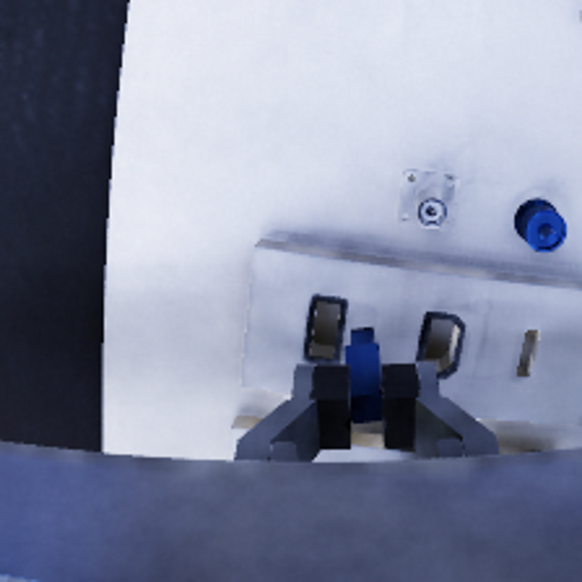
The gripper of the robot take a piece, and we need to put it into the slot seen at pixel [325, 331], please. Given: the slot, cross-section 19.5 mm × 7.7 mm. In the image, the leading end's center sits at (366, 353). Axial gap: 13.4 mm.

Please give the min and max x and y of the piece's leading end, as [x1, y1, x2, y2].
[351, 326, 381, 378]
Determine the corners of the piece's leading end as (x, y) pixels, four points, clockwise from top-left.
(351, 329), (373, 326), (381, 376), (360, 378)
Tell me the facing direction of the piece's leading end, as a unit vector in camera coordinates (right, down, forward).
[0.00, -0.30, 0.95]
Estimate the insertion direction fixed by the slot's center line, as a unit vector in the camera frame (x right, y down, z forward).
[0.01, -0.14, 0.99]
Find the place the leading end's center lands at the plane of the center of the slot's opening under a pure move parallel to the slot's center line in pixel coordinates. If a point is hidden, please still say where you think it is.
(366, 335)
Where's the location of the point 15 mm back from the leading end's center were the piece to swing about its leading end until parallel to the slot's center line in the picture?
(366, 376)
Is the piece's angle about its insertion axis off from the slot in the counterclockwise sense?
Yes.
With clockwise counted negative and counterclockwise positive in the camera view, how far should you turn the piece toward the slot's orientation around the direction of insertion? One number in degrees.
-16°
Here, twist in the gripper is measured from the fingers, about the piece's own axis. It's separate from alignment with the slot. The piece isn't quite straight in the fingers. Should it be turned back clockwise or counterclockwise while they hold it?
It should be turned back clockwise, 7 degrees.
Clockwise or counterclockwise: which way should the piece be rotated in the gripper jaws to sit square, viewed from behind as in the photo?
Clockwise
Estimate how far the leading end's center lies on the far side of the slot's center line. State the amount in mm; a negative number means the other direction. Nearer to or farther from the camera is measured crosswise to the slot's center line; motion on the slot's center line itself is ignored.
+0.1
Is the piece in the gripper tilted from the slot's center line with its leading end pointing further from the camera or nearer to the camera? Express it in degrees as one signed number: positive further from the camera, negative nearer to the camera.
-9
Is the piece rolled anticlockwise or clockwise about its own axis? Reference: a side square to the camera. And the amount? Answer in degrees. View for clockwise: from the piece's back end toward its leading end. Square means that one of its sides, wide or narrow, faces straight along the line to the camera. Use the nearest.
anticlockwise, 8°
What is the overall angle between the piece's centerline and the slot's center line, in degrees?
9°
